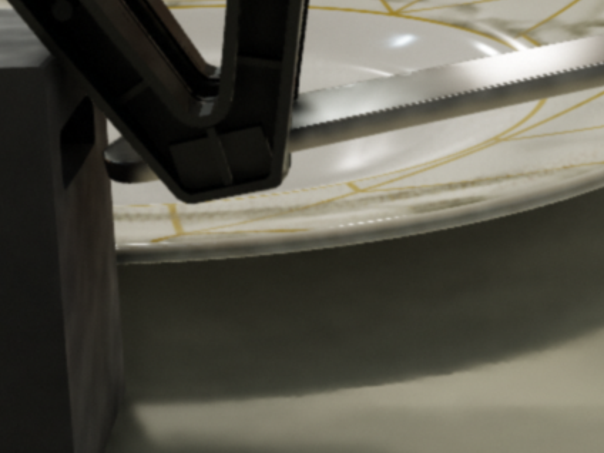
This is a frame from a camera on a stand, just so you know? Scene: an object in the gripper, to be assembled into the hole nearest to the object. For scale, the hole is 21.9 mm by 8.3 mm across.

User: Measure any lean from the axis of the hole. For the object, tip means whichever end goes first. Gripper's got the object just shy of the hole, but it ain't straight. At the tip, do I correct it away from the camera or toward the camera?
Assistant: Toward
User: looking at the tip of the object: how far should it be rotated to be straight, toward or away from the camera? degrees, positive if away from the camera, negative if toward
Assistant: -4°
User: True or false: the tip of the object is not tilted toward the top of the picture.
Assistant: True
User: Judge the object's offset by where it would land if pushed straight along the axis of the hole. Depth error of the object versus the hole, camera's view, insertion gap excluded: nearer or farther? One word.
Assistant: farther
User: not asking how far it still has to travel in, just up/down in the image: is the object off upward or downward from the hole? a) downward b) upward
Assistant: a
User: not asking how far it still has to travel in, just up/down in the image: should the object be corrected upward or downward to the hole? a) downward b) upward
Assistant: b
